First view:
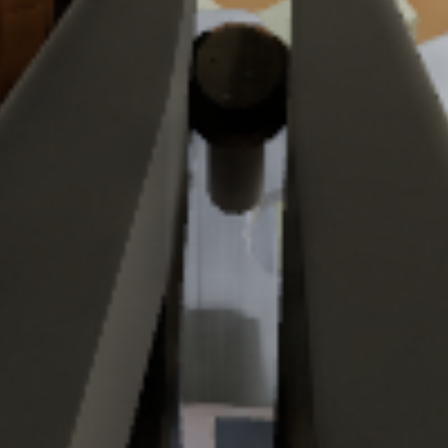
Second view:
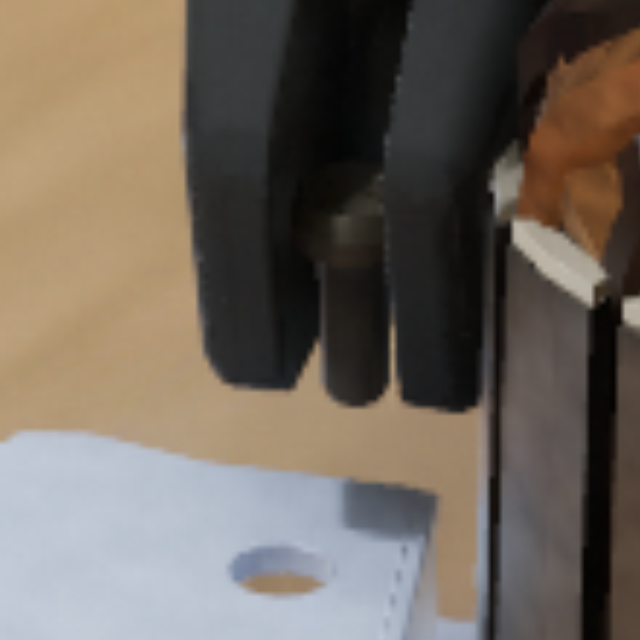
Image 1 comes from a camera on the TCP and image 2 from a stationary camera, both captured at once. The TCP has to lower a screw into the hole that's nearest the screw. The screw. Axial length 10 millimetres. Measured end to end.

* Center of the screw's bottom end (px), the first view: (235, 191)
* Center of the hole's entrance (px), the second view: (281, 569)
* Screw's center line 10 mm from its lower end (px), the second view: (352, 186)
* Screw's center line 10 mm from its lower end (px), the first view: (238, 64)
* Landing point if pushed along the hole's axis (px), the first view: (236, 264)
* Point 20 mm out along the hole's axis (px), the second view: (288, 134)
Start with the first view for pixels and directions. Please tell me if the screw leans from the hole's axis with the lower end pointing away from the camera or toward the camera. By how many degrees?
6 degrees toward
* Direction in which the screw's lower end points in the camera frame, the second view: [0.02, 0.79, 0.61]
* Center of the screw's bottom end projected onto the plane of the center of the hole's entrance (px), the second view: (353, 556)
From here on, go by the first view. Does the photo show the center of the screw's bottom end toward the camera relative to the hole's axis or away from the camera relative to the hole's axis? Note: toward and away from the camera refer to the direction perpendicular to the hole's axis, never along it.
Toward
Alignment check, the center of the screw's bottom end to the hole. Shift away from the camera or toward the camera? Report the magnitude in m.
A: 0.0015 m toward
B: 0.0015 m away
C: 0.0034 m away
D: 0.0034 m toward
B
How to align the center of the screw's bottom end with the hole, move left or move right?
Right
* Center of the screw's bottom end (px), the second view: (356, 392)
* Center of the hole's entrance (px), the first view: (289, 231)
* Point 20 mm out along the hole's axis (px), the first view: (293, 25)
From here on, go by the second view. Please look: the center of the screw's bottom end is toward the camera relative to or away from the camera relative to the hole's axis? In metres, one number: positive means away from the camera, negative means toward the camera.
0.0011
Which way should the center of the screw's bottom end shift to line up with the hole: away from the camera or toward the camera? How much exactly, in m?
0.0011 m toward
